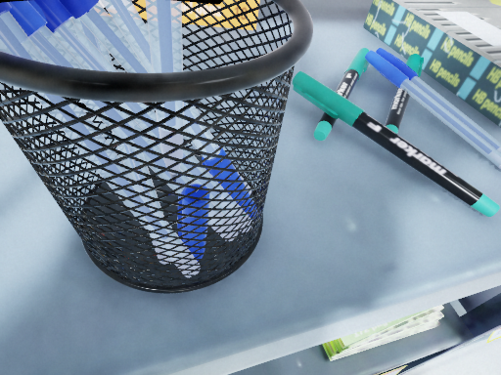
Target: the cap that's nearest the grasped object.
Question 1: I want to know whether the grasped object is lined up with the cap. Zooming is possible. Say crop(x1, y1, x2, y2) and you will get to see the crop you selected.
crop(140, 110, 250, 220)
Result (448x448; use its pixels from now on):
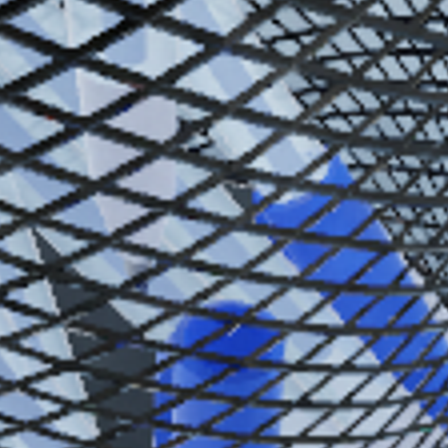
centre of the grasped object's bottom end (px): [140, 300]
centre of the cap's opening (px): [229, 338]
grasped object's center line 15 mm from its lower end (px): [132, 162]
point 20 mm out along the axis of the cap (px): [234, 154]
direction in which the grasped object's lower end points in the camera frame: [-0.13, 0.68, 0.72]
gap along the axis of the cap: 1.2 mm
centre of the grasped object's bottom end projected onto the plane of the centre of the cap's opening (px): [141, 310]

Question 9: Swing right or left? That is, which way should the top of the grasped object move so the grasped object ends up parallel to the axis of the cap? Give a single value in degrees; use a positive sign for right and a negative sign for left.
+1

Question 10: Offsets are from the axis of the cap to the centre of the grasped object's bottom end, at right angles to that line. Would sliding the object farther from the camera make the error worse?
Yes
